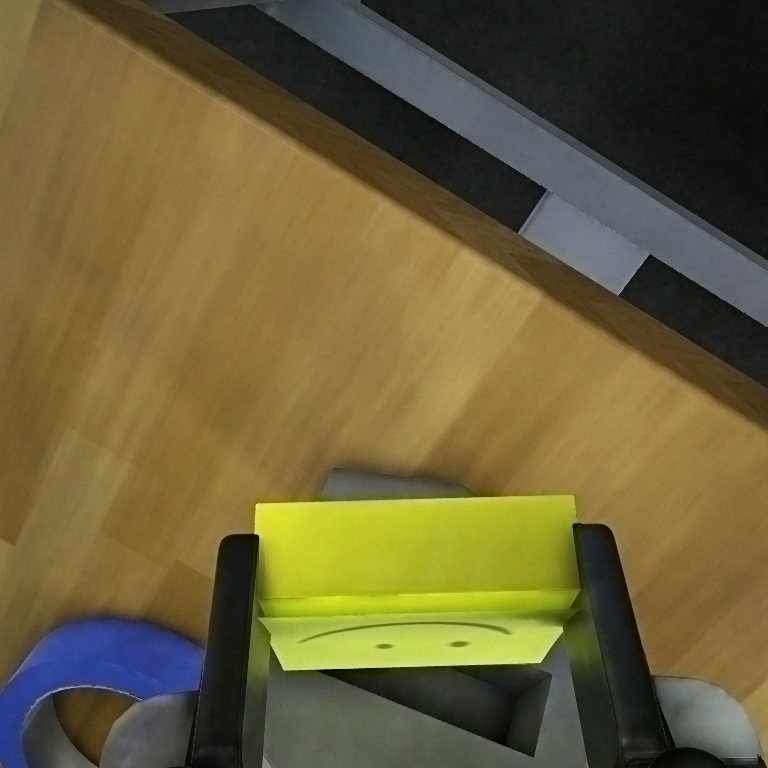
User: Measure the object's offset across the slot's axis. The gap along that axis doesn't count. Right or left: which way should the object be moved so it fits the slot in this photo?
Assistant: right

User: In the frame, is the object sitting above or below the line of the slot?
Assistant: Above

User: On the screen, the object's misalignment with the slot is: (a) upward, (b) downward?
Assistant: (a) upward

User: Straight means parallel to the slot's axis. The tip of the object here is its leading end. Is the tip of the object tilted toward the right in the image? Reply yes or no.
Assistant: yes

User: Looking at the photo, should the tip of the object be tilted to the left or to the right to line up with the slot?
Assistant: To the left.

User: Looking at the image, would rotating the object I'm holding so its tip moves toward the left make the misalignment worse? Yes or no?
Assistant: No

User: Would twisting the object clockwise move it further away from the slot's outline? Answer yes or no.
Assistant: No

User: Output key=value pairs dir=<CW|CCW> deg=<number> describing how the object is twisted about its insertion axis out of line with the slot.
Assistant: dir=CCW deg=21

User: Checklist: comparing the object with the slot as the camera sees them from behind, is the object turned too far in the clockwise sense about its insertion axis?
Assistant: No
